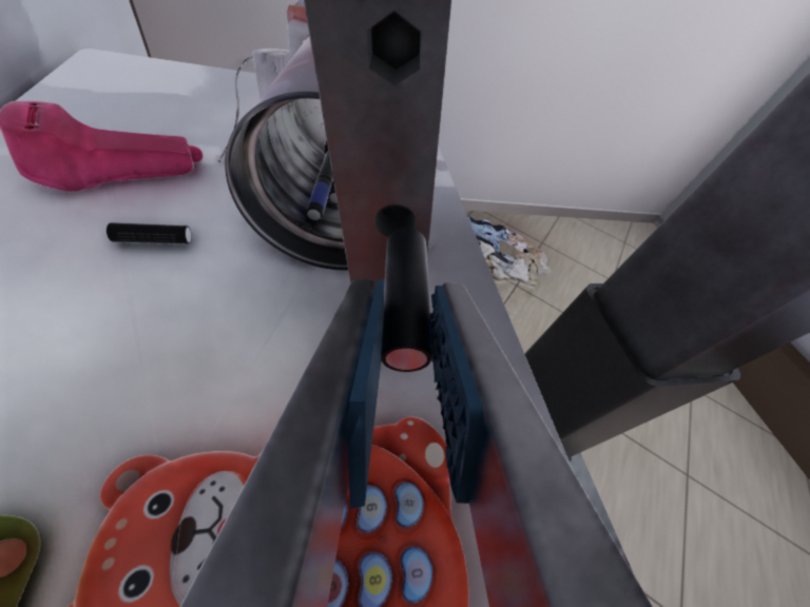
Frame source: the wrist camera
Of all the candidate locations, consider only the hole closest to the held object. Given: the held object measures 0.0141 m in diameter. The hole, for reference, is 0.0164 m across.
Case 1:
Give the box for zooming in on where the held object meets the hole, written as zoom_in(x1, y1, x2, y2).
zoom_in(250, 160, 490, 400)
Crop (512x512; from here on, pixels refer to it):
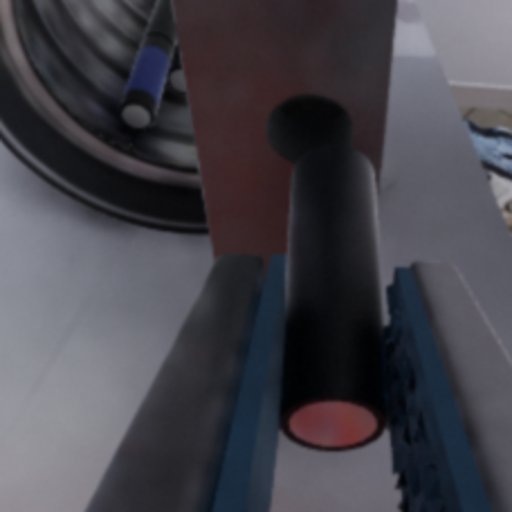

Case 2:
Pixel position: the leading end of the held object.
[333, 170]

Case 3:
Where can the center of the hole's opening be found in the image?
[309, 132]

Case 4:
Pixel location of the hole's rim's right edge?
[353, 134]

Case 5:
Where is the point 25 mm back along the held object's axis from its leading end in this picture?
[333, 277]

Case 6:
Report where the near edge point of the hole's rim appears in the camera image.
[310, 94]

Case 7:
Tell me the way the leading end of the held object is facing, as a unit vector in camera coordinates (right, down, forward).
[0.00, -0.76, 0.65]

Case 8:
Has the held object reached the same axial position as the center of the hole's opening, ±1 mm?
No

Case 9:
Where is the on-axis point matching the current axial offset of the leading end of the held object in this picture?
[307, 181]

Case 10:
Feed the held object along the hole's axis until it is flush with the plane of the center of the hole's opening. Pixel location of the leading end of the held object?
[334, 121]

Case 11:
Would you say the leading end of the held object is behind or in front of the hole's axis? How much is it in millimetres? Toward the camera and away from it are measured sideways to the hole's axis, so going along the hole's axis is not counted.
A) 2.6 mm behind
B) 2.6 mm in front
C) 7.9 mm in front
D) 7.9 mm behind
B

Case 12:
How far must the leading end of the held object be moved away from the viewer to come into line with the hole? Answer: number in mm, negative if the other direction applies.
2.6

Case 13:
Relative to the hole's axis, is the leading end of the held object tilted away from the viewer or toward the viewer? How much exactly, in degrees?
2° away

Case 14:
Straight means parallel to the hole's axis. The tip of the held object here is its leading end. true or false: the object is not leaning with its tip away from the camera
false

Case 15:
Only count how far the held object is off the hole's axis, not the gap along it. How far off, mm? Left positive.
-4.5 mm

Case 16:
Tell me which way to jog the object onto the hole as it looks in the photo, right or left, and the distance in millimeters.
Left, 4.5 millimeters
